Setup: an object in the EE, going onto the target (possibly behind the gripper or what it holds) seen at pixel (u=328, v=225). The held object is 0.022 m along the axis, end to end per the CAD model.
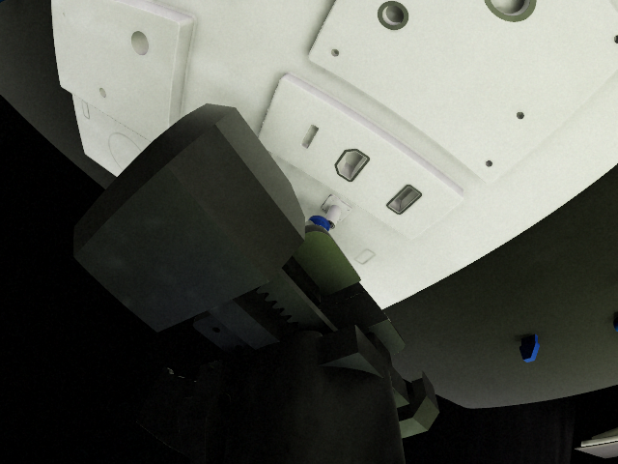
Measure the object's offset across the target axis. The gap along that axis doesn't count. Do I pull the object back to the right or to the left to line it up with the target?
right
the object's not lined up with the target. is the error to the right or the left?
to the left
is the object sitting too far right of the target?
no
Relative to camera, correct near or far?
Far
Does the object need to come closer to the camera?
No.
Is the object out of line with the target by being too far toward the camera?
Yes
